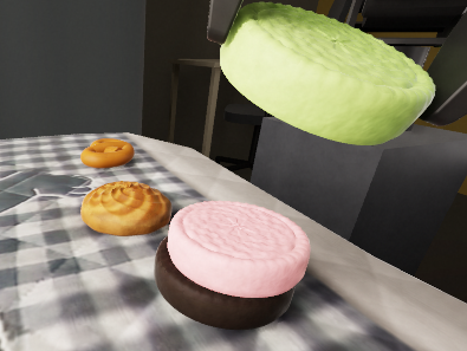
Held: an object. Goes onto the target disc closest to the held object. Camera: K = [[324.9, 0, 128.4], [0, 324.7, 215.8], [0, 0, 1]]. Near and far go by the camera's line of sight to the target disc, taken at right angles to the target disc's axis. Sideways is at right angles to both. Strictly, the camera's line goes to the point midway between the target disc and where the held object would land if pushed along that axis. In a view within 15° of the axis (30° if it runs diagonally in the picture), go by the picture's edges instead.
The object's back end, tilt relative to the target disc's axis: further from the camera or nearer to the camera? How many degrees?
nearer, 16°
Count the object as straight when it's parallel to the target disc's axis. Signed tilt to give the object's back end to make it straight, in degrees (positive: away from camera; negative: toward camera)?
+16°
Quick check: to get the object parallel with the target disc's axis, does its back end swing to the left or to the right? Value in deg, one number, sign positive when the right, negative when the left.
-19
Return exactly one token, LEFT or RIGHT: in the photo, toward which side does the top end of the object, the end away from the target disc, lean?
RIGHT
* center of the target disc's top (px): (237, 226)
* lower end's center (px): (304, 88)
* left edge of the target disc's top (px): (174, 212)
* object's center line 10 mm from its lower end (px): (335, 41)
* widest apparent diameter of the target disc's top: 140 px
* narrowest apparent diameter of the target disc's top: 61 px
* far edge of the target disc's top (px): (245, 201)
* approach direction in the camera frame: [-0.02, 0.89, 0.46]
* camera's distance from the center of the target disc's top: 10.0 cm
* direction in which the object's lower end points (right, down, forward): [-0.22, 0.64, 0.74]
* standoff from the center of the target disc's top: 38.3 mm
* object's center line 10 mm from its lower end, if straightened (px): (317, 36)
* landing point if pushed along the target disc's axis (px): (268, 235)
